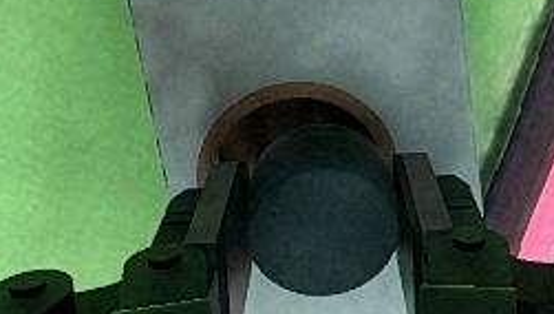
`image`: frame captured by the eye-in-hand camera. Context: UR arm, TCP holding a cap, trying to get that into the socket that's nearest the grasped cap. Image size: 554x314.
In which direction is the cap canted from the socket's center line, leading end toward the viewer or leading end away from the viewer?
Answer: toward

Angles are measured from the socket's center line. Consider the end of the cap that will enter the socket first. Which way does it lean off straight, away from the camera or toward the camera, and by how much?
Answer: Toward the camera, 5°

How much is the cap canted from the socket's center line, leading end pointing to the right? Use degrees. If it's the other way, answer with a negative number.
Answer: 0

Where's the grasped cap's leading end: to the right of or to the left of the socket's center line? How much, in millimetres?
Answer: 4.7 mm right

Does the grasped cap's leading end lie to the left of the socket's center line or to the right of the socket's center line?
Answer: right

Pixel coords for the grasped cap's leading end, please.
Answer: (321, 184)

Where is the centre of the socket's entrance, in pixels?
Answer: (298, 175)

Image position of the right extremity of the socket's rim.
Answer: (382, 172)

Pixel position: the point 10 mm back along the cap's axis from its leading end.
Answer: (322, 212)

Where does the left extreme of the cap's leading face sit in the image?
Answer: (249, 188)

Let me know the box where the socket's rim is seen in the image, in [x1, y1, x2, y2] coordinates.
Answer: [213, 97, 381, 250]

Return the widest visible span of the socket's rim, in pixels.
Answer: 169

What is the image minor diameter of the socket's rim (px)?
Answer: 151

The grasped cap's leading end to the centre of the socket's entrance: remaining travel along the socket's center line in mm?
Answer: 3.5 mm

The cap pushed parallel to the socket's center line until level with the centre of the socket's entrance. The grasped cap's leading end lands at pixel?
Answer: (321, 176)

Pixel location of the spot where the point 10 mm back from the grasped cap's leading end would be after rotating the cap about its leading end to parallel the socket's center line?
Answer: (322, 209)
